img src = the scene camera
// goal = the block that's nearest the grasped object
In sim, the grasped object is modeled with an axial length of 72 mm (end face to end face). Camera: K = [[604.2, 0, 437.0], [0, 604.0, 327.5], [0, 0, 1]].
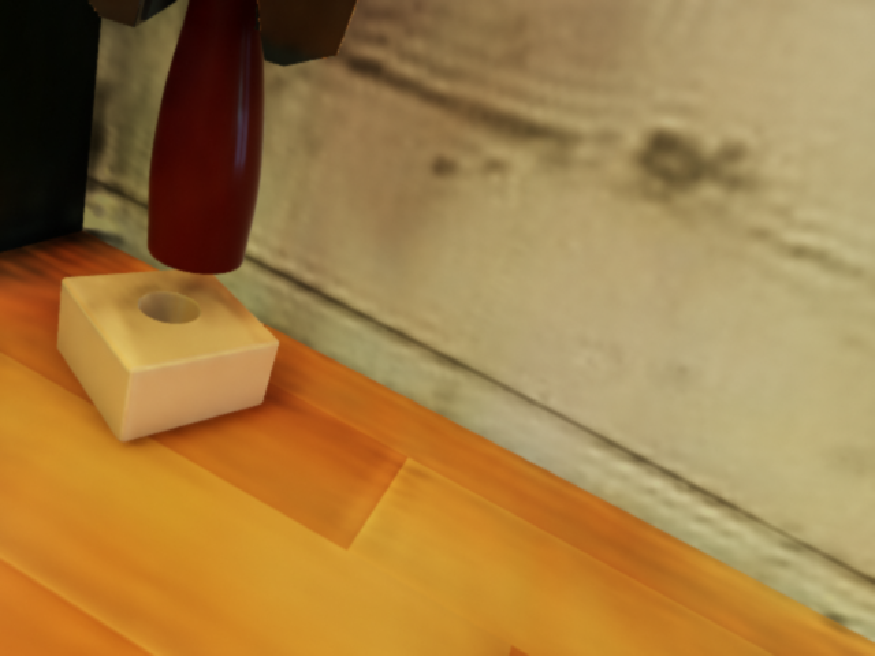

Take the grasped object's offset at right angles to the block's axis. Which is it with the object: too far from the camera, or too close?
Too far from the camera, 4 mm.

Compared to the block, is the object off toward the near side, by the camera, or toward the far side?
Toward the far side, 4 mm.

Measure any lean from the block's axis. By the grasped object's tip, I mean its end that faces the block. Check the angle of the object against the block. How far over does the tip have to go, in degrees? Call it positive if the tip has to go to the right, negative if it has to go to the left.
-2.7°

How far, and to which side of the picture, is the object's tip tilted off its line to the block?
2.7° to the right

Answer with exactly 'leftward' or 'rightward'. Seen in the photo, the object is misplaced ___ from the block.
rightward

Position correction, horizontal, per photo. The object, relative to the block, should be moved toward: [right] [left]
Left

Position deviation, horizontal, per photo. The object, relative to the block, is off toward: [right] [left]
Right
